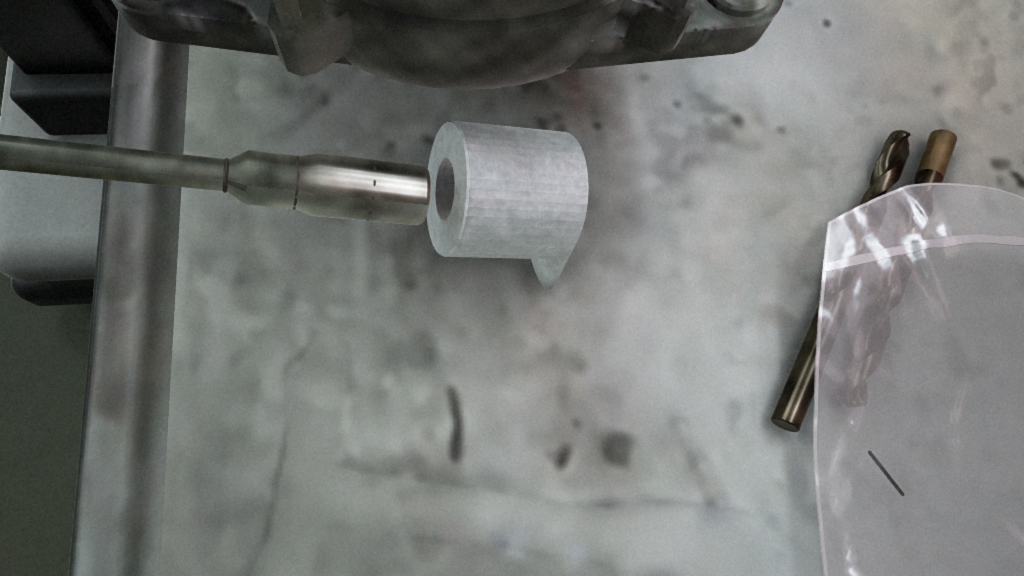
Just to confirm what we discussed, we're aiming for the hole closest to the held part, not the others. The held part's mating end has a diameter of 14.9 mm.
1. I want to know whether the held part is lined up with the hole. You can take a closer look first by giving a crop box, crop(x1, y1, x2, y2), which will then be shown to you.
crop(200, 20, 540, 360)
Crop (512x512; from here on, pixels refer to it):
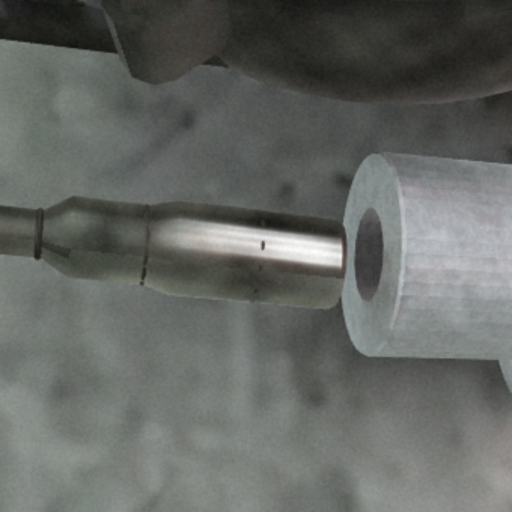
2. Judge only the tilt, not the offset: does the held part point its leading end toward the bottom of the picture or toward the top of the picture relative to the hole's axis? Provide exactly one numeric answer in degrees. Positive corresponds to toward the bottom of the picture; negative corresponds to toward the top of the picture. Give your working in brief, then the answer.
Leading end at (336, 264)
50 mm back along its center line: (6, 230)
If it were straight, that would be at (5, 245)
The difference has a component of 15.4 px toward the top of the picture
At about 6.88 px/mm, that's 15.4 / 6.88 = 2.2 mm
Its rear end leans asin(2.2 / 50) = 3° that way, so its leading end points toward the bottom of the picture
Final answer: 3
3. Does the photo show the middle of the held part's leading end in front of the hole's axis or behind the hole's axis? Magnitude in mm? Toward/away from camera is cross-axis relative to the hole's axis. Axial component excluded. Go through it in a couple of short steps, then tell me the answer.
Leading end at (336, 264), hole at (368, 254)
Gap along the axis ≈ 6.7 mm
Pushed straight in, it lands at (375, 266)
Its miss has a component of 8.0 px toward the viewer
Scale that way ≈ 1.84 px/mm
Offset = 8.0 / 1.84 = 4.3 mm
Final answer: 4.3 mm in front
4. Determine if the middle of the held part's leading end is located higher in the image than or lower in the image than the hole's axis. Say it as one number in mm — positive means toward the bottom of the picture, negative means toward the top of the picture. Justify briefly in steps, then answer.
Leading end at (336, 264), hole at (368, 254)
Gap along the axis ≈ 6.7 mm
Pushed straight in, it lands at (375, 266)
Its miss has a component of 11.3 px toward the bottom of the picture
Scale that way ≈ 6.02 px/mm
Offset = 11.3 / 6.02 = 1.9 mm
Final answer: 1.9
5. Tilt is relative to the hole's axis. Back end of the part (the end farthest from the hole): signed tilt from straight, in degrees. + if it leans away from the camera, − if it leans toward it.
3°
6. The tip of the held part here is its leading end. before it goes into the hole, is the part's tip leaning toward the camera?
yes
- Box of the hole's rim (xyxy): [354, 207, 383, 301]
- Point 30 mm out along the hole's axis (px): (187, 243)
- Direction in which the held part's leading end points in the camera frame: [0.93, 0.06, 0.35]
